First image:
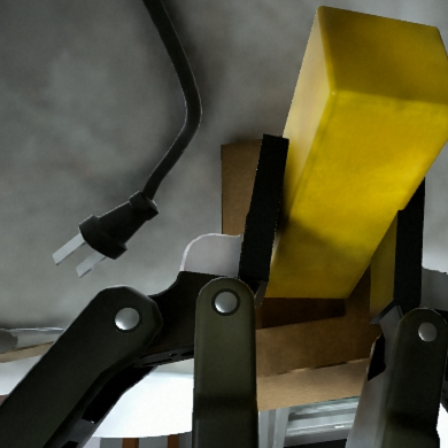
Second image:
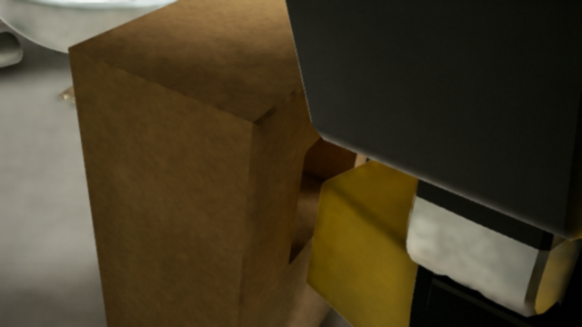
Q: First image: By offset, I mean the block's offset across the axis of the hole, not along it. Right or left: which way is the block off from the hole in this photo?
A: It's off to the right.
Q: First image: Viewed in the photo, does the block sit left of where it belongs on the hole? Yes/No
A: No
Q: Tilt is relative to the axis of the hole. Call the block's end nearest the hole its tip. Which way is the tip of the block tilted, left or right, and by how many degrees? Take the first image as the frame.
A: Left, 20 degrees
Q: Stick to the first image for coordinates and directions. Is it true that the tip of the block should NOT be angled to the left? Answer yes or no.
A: yes
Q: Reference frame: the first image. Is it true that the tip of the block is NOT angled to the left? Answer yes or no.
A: no
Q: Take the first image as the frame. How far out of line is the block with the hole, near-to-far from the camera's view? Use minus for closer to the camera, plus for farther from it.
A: +1.2 mm
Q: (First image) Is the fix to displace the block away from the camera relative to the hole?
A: No
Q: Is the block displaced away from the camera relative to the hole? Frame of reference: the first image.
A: Yes
